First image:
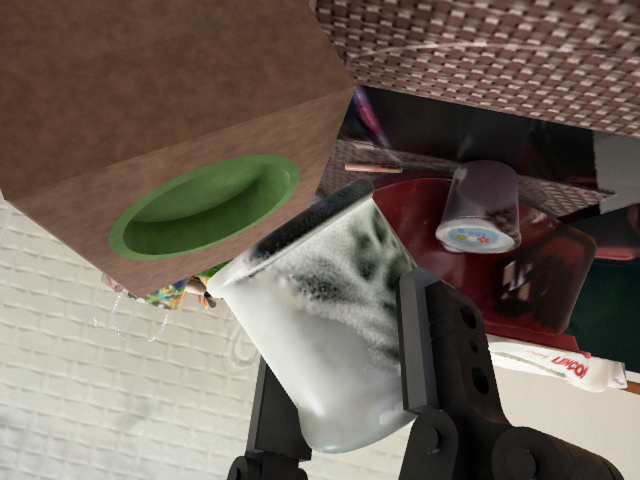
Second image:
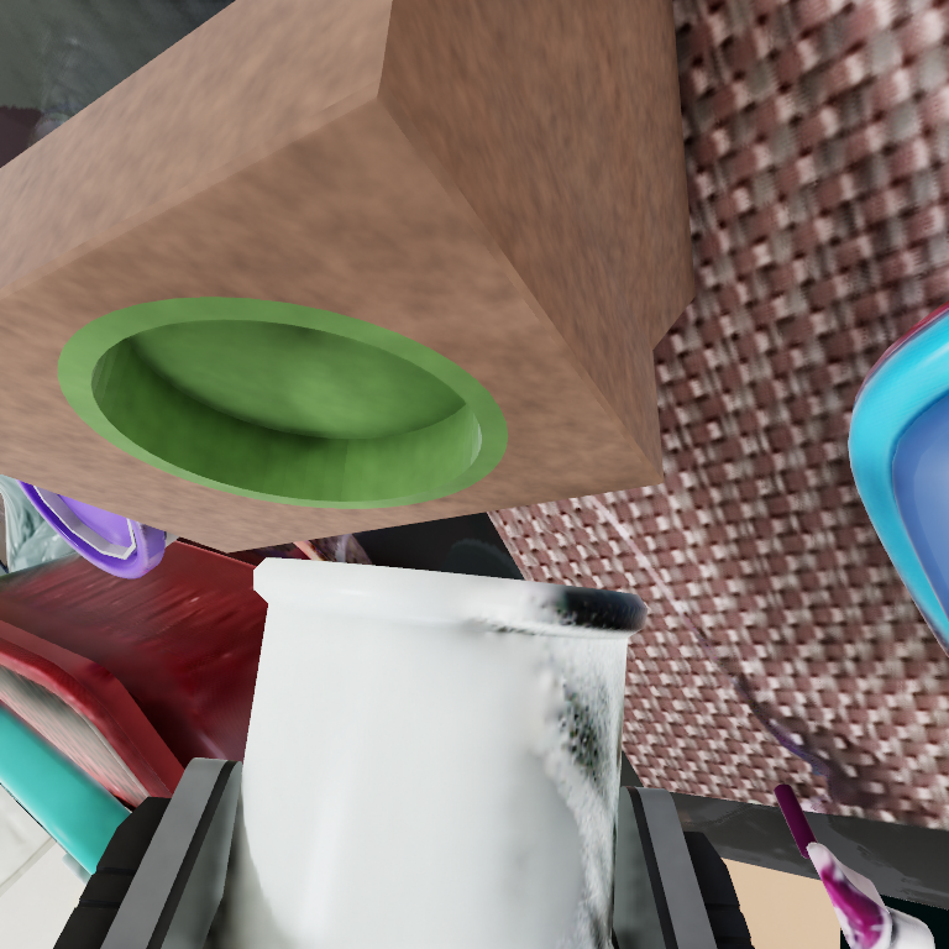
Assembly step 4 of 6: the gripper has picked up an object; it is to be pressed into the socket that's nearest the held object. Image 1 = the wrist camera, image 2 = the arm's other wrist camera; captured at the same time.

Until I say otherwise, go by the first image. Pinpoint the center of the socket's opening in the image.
[212, 213]
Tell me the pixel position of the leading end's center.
[287, 230]
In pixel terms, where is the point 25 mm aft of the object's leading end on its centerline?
[328, 292]
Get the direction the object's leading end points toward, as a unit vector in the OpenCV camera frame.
[-0.56, -0.83, 0.00]
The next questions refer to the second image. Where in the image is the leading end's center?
[452, 577]
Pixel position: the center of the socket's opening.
[297, 434]
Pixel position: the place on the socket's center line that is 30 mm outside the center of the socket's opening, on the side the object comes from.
[270, 597]
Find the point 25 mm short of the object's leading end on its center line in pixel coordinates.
[437, 730]
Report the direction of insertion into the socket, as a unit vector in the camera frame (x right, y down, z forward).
[0.04, -0.91, 0.41]
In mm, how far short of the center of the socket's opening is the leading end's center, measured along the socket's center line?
24.5 mm
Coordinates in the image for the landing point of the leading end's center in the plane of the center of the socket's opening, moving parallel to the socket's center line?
[459, 449]
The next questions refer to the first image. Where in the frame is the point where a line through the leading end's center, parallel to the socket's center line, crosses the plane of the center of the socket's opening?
[256, 169]
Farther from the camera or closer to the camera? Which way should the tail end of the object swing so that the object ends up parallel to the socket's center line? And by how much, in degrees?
11.1° closer
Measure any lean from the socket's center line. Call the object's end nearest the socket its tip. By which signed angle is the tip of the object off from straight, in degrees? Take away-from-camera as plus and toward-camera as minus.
-11.1°
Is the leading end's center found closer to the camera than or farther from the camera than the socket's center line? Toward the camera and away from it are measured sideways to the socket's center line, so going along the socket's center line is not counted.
Closer
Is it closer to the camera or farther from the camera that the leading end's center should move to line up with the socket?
Farther
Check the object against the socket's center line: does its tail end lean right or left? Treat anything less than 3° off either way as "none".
Right
